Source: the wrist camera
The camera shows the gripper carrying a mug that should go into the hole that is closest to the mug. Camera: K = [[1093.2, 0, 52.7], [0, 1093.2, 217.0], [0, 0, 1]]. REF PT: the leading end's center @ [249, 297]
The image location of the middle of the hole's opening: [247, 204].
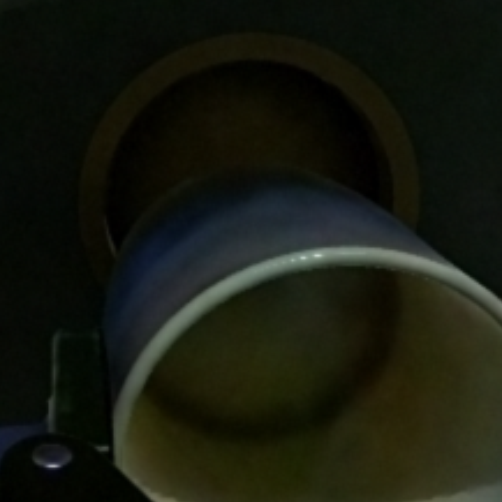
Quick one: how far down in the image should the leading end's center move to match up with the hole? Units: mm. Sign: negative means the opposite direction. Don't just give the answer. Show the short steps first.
Leading end at [249, 297], hole at [247, 204]
Gap along the axis ≈ 27.8 mm
Pushed straight in, it lands at [231, 261]
Its miss has a component of 56.8 px down in the image
Scale that way ≈ 4.54 px/mm
Offset = 56.8 / 4.54 = 12.5 mm
So: -12.5

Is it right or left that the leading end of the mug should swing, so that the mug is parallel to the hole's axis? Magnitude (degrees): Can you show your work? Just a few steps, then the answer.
Leading end at [249, 297]
50 mm back along its center line: [307, 414]
If it were straight, that would be at [296, 391]
The difference has a component of 13.1 px right
At about 6.85 px/mm, that's 13.1 / 6.85 = 1.9 mm
Its rear end leans asin(1.9 / 50) = 2° that way, so its leading end points left
So: right, 2 degrees

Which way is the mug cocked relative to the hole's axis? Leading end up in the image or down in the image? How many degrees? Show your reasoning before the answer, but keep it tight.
Leading end at [249, 297]
50 mm back along its center line: [307, 414]
If it were straight, that would be at [296, 391]
The difference has a component of 23.4 px down in the image
At about 6.43 px/mm, that's 23.4 / 6.43 = 3.6 mm
Its rear end leans asin(3.6 / 50) = 4° that way, so its leading end points up in the image
So: up, 4 degrees

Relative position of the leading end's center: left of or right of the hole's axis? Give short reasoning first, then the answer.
Leading end at [249, 297], hole at [247, 204]
Gap along the axis ≈ 27.8 mm
Pushed straight in, it lands at [231, 261]
Its miss has a component of 14.5 px left
Scale that way ≈ 4.68 px/mm
Offset = 14.5 / 4.68 = 3.1 mm
So: left
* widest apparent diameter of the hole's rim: 292 px
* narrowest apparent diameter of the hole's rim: 279 px
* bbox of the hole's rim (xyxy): [103, 59, 393, 342]
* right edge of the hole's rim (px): [393, 205]
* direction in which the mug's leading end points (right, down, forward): [0.00, -0.28, 0.96]
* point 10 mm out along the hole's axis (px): [254, 214]
